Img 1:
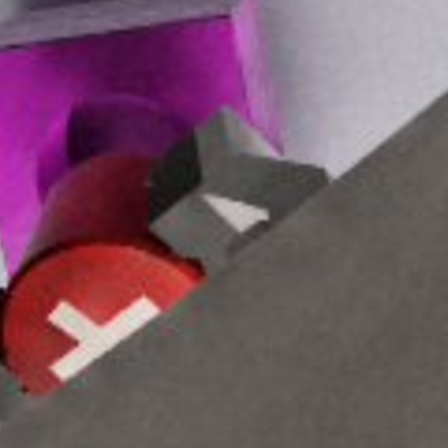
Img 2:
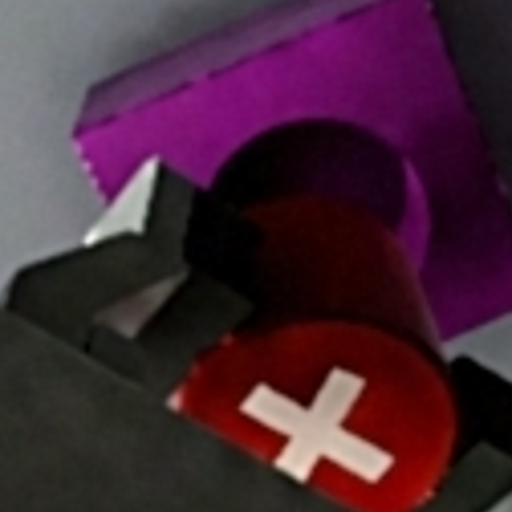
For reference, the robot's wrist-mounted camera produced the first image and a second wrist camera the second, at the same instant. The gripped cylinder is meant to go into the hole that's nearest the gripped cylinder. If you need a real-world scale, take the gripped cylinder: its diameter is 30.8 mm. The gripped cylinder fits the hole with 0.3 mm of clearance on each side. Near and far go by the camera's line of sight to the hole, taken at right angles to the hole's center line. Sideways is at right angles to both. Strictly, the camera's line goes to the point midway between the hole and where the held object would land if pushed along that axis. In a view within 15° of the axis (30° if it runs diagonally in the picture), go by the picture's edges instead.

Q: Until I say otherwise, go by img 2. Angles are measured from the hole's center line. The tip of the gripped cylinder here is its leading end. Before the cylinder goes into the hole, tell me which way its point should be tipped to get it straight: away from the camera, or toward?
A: Away

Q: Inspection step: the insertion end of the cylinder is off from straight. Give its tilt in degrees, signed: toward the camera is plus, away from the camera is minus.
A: 7°

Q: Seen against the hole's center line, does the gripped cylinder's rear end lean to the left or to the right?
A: left

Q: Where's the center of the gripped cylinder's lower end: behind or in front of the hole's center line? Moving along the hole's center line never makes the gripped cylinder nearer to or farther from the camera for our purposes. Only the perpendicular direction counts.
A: behind

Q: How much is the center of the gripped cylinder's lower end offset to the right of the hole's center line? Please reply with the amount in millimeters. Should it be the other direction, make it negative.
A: -4.4

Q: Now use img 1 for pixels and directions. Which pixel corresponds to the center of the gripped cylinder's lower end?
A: [133, 238]

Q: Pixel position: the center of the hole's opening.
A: [123, 182]

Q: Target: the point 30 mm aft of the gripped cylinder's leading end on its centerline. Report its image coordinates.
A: [111, 337]

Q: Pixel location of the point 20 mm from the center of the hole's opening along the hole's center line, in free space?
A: [93, 229]

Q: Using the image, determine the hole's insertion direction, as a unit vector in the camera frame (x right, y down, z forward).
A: [0.20, -0.23, 0.95]

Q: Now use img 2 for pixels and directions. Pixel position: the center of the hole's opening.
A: [314, 231]

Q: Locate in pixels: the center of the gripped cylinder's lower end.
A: [299, 304]

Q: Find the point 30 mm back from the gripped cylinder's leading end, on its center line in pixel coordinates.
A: [320, 435]

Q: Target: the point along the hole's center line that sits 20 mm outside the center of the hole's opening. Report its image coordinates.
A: [329, 282]

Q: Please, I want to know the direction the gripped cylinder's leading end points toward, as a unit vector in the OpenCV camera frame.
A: [-0.03, -0.33, 0.94]

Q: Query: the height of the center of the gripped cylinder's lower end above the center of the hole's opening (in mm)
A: 13.1 mm

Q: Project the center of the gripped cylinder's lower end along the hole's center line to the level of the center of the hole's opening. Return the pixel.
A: [291, 269]

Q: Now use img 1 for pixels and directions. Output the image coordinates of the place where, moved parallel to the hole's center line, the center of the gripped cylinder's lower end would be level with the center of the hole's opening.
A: [150, 207]
